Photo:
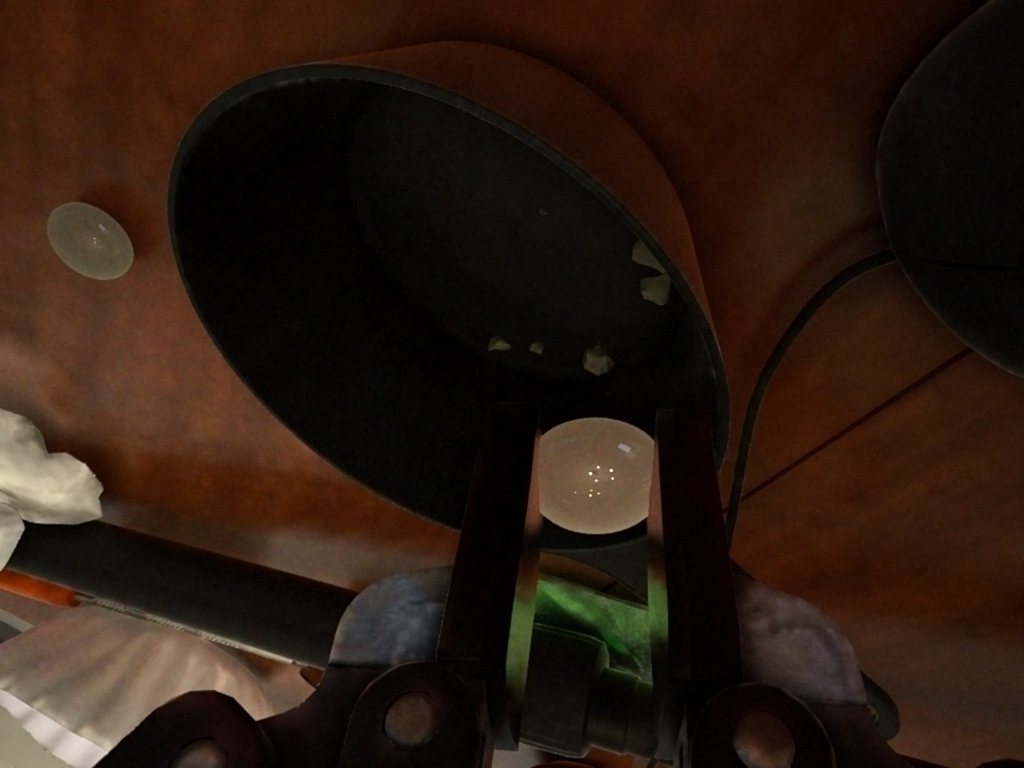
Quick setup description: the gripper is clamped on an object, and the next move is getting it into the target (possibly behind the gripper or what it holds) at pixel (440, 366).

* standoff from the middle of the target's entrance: 6.2 mm
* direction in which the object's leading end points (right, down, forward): [0.10, -0.67, 0.74]
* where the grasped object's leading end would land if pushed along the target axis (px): (605, 424)

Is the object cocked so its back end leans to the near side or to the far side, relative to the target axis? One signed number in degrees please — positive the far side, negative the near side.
-5

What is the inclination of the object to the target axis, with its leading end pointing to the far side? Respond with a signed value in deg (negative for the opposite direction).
5
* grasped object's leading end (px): (595, 454)

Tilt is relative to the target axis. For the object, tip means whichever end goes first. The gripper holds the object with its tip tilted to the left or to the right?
The tip is tilted to the left.
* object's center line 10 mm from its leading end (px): (594, 510)
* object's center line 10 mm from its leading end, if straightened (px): (578, 508)
